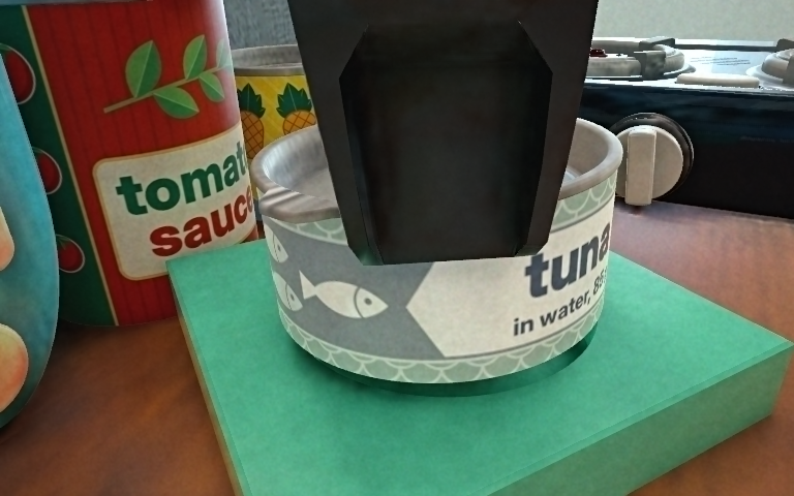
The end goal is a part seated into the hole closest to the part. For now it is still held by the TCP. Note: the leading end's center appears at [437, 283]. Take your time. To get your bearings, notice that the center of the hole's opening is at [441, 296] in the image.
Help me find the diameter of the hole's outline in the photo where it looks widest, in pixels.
306 px

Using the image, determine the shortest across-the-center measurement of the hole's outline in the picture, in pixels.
163 px

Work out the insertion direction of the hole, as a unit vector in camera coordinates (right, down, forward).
[0.02, 0.90, 0.44]

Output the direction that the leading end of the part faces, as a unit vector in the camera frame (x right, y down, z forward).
[0.07, 0.90, 0.43]

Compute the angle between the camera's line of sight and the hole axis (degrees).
59 deg

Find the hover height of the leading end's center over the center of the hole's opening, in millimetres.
7.5 mm

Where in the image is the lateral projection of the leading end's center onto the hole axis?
[441, 267]

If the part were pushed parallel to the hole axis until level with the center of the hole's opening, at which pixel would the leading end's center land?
[437, 313]

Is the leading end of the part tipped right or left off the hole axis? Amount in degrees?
right, 2 deg

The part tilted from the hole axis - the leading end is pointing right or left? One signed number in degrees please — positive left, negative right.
-2

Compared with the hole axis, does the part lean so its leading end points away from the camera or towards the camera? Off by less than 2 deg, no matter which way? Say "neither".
neither

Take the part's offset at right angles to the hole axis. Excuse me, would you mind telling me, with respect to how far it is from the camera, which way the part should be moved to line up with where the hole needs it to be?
Farther from the camera
